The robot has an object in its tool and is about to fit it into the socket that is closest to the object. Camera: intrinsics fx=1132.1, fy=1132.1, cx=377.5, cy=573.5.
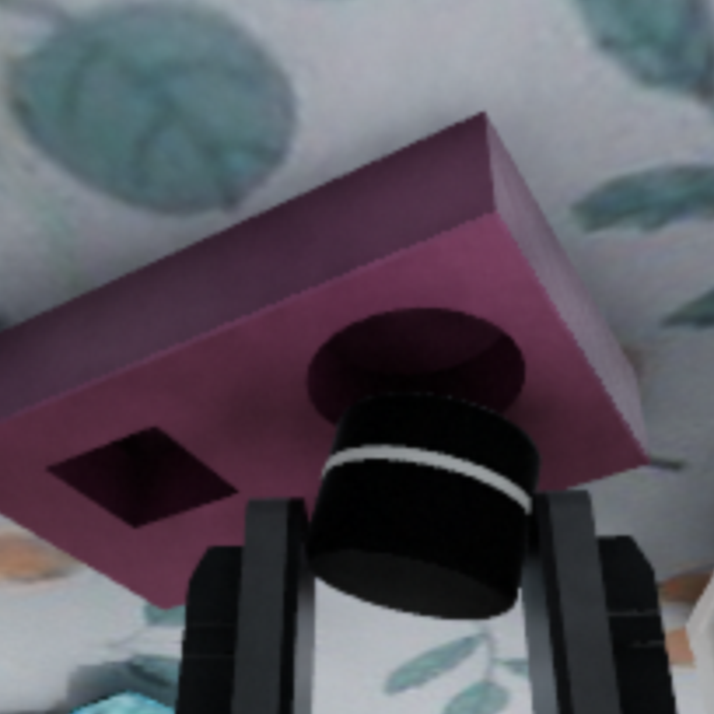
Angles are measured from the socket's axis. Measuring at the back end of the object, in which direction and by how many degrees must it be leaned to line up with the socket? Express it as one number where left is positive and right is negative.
-16°

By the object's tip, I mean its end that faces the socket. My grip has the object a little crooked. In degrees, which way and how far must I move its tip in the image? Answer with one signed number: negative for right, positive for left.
16°

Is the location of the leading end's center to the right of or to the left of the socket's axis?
right

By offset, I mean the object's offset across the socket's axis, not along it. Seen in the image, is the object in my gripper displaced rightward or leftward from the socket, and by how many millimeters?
Rightward, 3 mm

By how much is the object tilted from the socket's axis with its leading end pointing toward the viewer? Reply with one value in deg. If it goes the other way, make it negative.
10

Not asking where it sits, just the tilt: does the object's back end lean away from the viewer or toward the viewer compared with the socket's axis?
away

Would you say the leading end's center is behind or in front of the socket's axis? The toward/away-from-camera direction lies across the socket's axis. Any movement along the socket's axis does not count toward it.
behind
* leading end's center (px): [441, 436]
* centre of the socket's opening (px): [415, 382]
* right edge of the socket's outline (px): [525, 373]
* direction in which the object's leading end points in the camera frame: [0.22, -0.93, 0.28]
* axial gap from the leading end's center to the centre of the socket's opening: 7 mm
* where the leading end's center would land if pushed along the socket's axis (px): [438, 390]
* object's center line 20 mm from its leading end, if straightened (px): [451, 571]
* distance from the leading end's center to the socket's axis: 4 mm
